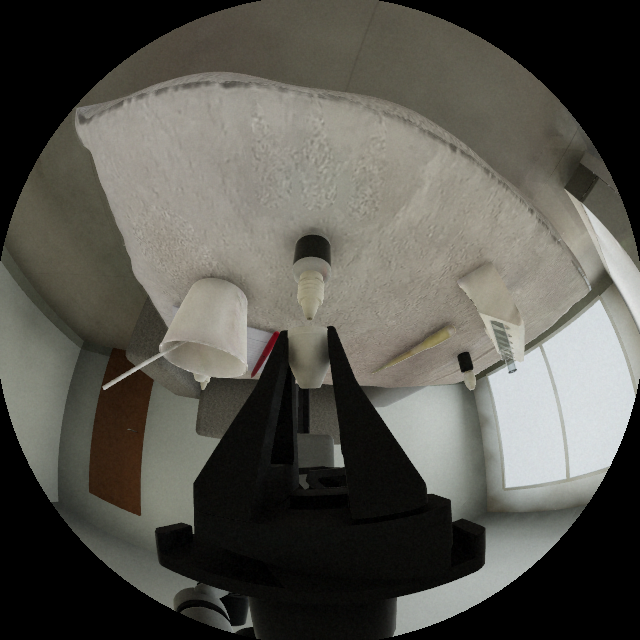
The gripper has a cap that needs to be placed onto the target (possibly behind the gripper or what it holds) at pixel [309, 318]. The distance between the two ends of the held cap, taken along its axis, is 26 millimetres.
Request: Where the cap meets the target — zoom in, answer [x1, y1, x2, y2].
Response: [240, 300, 370, 430]
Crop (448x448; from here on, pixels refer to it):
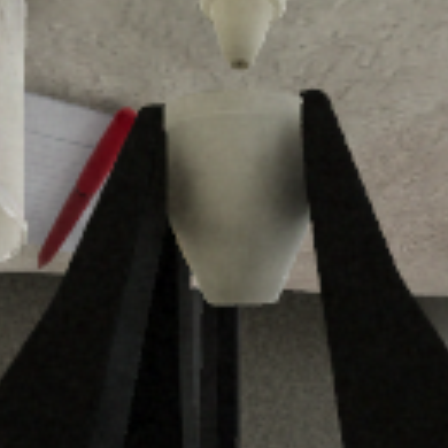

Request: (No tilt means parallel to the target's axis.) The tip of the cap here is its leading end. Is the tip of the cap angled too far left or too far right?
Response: Too far left

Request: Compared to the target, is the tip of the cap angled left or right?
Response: Left.
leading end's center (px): (237, 108)

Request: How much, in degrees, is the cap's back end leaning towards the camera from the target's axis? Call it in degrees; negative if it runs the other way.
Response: -14

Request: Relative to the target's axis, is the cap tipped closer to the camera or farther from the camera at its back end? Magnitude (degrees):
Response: farther, 14 degrees
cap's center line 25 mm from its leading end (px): (242, 298)
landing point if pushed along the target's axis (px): (237, 64)
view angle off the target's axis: 57 degrees

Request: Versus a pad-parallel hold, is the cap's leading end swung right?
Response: yes
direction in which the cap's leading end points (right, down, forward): [-0.04, -0.95, 0.31]
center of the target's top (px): (239, 64)
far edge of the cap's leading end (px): (236, 126)
